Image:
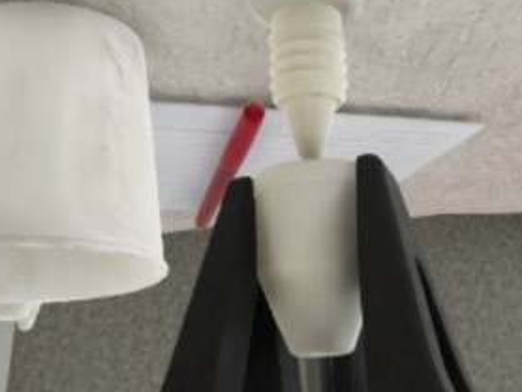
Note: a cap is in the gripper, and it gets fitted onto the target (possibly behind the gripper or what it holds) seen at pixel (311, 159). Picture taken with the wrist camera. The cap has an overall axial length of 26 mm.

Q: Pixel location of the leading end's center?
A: (313, 176)

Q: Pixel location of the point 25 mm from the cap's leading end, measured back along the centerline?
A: (322, 349)

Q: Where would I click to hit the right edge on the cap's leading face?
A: (372, 172)

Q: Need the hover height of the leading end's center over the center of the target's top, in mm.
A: 3.2 mm

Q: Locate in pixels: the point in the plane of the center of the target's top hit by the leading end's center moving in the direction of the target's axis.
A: (311, 156)

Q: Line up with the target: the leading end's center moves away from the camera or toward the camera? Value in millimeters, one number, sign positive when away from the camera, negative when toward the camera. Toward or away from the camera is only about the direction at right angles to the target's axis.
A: 1.7

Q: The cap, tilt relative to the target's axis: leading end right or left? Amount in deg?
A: Right, 0.5°

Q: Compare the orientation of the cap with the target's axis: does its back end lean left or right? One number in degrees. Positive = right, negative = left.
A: -0.5

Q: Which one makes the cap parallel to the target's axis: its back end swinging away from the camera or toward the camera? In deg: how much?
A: Toward, 0.7°

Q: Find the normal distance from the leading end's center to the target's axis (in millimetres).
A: 1.7 mm
